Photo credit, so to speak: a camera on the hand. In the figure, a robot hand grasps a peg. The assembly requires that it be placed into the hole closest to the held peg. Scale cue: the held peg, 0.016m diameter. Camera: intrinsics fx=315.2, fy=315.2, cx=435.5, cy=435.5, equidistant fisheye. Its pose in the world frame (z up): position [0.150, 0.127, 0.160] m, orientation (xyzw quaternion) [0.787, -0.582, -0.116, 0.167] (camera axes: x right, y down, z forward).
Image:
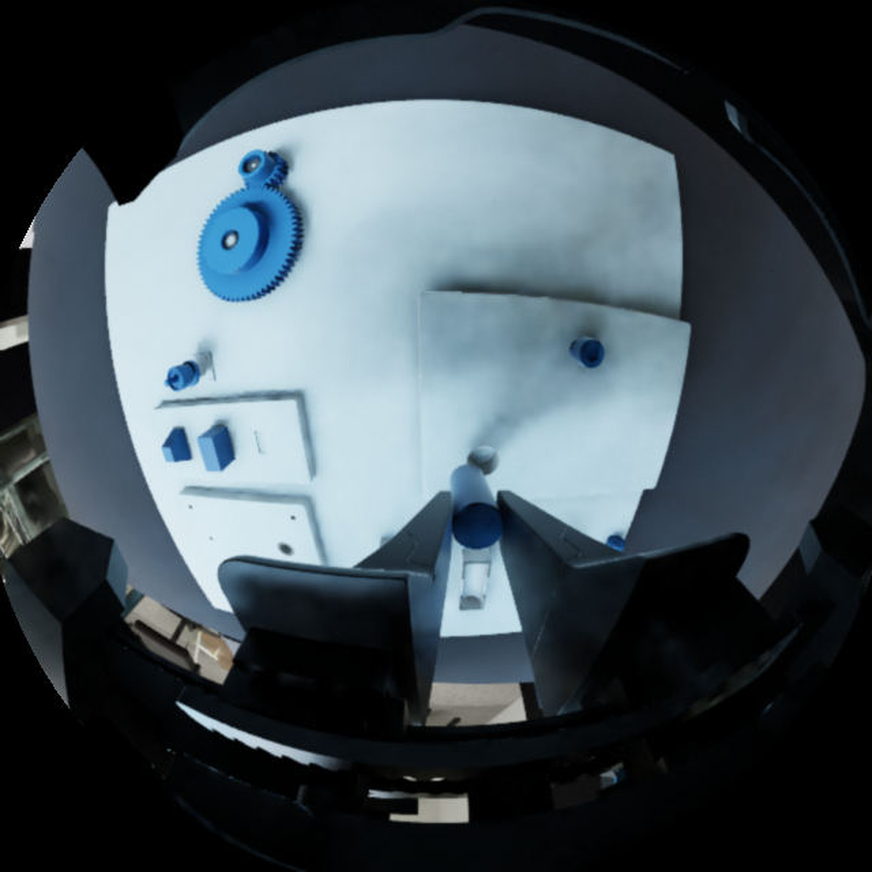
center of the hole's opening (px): (483, 461)
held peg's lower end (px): (467, 481)
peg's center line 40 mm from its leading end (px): (475, 516)
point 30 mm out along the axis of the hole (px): (493, 494)
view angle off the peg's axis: 17 deg
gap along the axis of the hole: 19.4 mm
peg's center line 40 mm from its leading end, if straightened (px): (478, 541)
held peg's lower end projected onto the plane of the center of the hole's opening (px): (463, 461)

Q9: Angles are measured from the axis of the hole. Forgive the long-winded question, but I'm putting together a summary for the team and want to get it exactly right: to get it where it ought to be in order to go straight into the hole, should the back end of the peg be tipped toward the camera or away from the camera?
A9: Away

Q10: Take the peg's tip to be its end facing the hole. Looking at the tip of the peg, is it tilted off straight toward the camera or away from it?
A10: Away

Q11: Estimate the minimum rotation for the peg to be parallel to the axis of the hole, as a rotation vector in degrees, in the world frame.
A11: [7, -14, 0]

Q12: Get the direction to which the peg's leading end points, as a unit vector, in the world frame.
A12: [-0.24, -0.11, -0.97]

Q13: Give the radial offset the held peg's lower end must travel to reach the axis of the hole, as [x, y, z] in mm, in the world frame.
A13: [2.8, -9.8, 0.0]

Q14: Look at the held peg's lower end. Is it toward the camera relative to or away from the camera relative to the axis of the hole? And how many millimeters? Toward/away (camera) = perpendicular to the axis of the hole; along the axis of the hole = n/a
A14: toward, 2.9 mm

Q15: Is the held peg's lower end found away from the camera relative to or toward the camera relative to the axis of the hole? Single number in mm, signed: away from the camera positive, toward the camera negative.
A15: -2.9
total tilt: 15 deg
